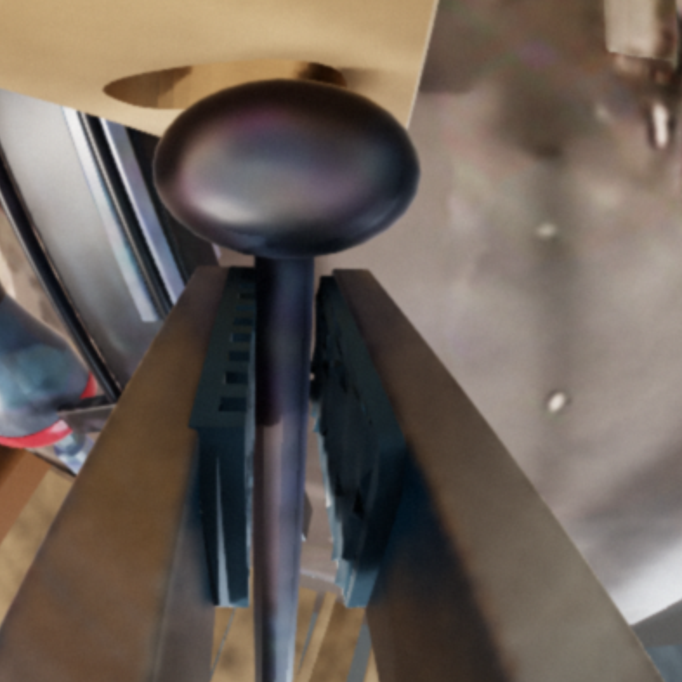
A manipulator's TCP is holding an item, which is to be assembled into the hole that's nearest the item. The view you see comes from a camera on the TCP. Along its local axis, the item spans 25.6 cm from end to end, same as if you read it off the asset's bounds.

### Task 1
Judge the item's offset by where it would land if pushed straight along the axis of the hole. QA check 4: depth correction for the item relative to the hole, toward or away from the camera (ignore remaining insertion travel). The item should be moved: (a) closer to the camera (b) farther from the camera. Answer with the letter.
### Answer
b
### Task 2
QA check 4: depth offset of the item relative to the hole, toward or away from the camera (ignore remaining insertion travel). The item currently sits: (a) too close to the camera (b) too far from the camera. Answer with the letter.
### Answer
a
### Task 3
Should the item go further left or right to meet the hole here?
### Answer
left
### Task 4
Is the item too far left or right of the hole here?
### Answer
right
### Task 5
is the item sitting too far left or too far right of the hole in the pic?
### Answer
too far right
